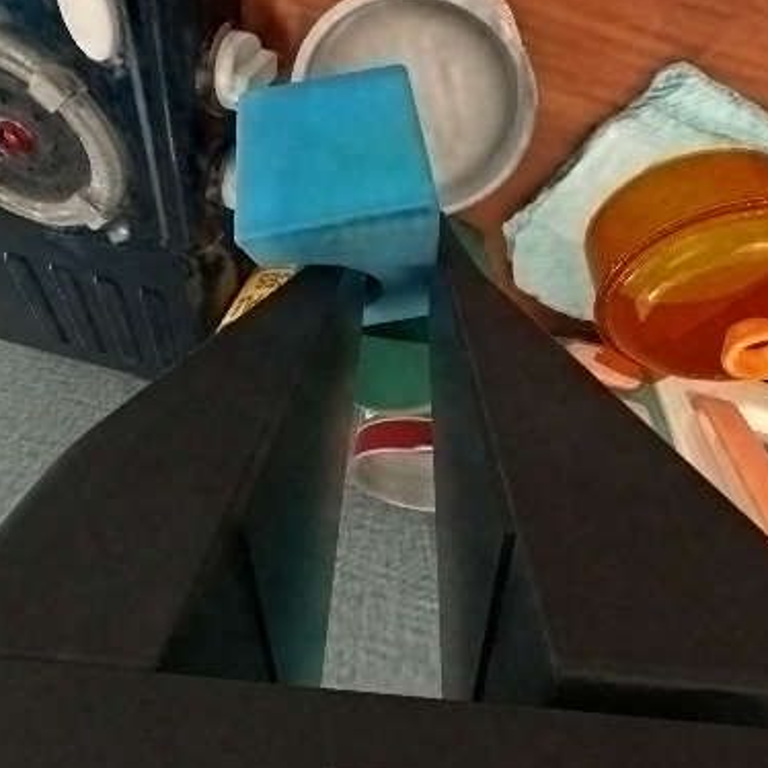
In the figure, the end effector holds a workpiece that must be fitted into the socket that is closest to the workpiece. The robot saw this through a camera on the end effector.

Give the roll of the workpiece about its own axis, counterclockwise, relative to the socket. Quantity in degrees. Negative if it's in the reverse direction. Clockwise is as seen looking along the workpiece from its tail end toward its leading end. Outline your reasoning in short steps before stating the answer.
Across its leading end, its midline runs from (322, 283) to (424, 265)
Matched to the socket, that would run from (323, 268) to (425, 280)
So it's rolled about 17° counterclockwise
Final answer: 17

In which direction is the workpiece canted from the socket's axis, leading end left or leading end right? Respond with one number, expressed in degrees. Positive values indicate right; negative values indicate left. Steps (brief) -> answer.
Leading end at (373, 274)
50 mm back along its center line: (341, 183)
If it were straight, that would be at (340, 178)
The difference has a component of 0.2 px left
At about 5.47 px/mm, that's 0.2 / 5.47 = 0.0 mm
Its tail end leans asin(0.0 / 50) = 0° that way
Final answer: 0

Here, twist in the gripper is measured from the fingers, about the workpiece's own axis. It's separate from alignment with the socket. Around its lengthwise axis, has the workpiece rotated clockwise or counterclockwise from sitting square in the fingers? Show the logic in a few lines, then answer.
Across its leading end, its midline runs from (322, 283) to (424, 265)
Square in the fingers, that would run from (322, 273) to (425, 275)
So it's rolled about 11° counterclockwise
Final answer: Counterclockwise

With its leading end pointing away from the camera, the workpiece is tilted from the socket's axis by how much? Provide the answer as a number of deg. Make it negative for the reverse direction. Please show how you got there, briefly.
If it were straight, the workpiece would be seen about 22° from end-on
It's seen about 21° from end-on
Its tail end leans 22 - 21 = 1° toward the camera, so its leading end points away from the camera
Final answer: 1
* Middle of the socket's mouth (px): (391, 293)
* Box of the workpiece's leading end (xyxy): [318, 222, 434, 333]
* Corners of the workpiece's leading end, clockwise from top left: (318, 238), (415, 222), (434, 314), (326, 333)
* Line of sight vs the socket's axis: 19 deg
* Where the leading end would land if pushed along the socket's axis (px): (381, 296)
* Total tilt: 1 deg
